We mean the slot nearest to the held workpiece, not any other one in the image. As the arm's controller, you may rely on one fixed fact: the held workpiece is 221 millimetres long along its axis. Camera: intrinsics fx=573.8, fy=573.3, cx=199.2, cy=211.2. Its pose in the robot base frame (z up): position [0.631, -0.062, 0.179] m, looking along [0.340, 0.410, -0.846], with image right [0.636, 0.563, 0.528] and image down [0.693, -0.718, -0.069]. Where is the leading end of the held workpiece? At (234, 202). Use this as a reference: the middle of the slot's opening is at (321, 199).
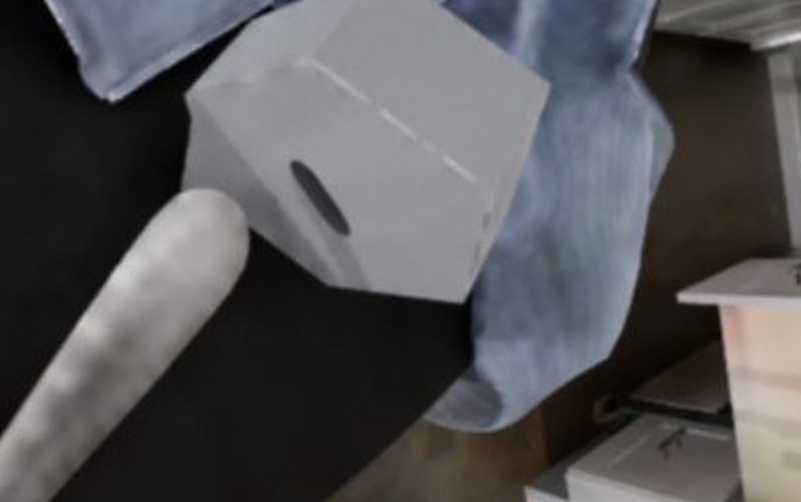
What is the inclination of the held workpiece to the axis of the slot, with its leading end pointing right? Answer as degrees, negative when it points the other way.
1.0
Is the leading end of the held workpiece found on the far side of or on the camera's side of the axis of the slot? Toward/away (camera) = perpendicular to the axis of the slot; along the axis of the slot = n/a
Camera's side
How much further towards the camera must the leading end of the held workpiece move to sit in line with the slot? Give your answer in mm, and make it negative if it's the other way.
-7
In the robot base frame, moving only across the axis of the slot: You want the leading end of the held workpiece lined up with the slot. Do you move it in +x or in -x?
+x
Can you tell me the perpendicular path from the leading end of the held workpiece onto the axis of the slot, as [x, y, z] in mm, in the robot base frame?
[15.0, 0.0, 0.0]
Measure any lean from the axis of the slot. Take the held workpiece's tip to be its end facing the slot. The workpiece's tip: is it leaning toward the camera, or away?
toward
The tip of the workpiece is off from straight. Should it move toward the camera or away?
away
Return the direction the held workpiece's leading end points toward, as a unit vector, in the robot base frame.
[-0.04, 0.99, 0.12]
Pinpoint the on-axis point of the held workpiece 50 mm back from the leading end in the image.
(52, 438)
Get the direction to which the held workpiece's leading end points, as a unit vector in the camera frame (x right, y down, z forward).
[0.59, -0.75, 0.29]
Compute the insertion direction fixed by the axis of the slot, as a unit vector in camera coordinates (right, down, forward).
[0.56, -0.72, 0.41]
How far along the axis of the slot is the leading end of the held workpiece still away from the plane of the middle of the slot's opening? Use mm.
16 mm
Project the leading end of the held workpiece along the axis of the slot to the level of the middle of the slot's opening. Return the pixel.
(277, 145)
